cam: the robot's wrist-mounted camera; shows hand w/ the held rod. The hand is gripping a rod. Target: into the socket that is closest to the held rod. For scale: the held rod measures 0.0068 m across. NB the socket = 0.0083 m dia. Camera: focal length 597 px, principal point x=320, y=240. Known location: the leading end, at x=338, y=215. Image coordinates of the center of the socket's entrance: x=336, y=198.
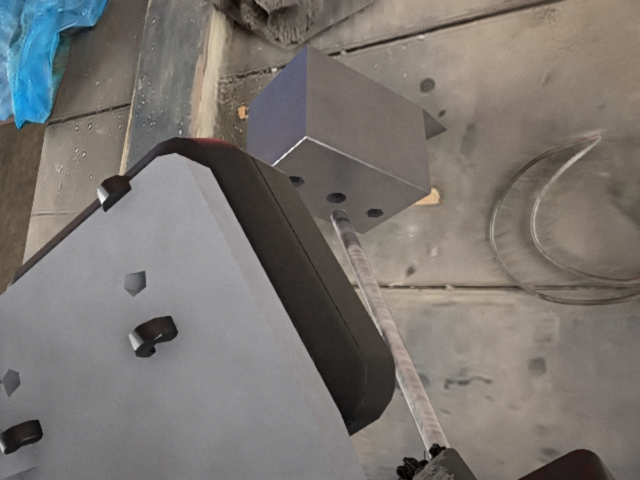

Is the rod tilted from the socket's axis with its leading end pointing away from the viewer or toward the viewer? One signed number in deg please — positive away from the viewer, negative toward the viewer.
+18
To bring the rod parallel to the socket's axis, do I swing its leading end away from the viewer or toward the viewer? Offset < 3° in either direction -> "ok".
toward
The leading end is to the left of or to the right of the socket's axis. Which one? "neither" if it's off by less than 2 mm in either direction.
neither
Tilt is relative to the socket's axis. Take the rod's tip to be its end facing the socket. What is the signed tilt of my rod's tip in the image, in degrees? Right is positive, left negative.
-15°
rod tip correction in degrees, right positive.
15
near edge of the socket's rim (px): x=336, y=192
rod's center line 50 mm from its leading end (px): x=377, y=307
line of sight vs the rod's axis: 44°
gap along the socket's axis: 6.6 mm
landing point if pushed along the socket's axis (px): x=338, y=201
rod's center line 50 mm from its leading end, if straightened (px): x=340, y=334
